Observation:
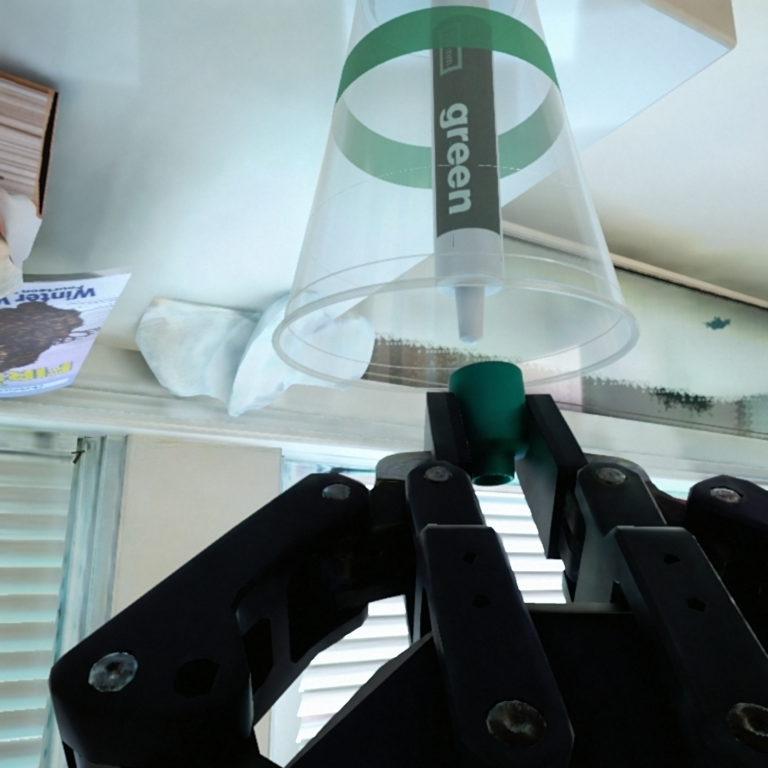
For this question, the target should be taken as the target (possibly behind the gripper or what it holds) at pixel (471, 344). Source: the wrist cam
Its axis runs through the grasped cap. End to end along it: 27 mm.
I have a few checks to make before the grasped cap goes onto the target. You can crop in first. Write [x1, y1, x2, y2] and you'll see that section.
[360, 300, 560, 500]
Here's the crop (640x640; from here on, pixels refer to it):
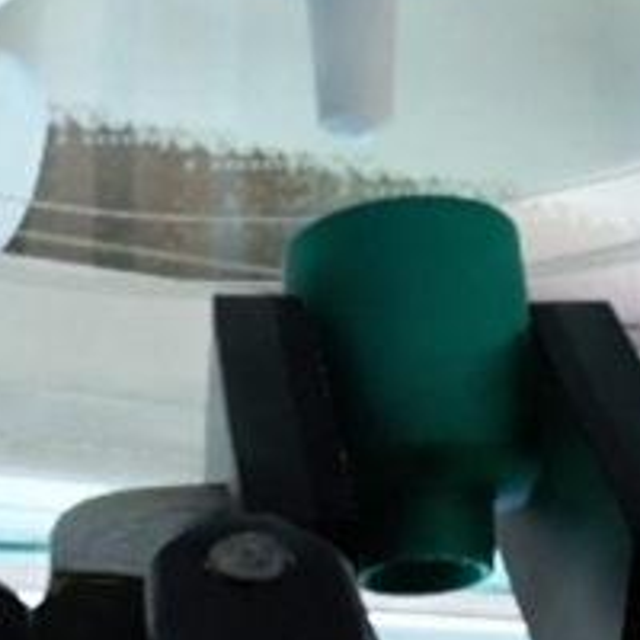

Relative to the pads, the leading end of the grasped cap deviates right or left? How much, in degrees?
0°

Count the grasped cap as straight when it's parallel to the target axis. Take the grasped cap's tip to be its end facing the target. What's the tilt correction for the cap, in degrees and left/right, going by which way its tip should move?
2° right

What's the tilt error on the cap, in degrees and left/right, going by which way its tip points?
2° left

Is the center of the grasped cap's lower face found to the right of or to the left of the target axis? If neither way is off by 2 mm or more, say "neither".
Right

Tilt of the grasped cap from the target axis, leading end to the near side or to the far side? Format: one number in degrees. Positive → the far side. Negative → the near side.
12

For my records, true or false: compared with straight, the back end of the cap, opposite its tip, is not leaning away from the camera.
True
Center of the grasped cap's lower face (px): (398, 241)
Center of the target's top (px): (356, 141)
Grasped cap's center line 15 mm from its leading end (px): (411, 421)
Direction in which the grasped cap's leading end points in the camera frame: [0.00, -0.90, 0.44]
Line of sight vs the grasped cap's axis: 63°
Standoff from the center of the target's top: 0.8 cm
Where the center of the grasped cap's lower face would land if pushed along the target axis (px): (395, 138)
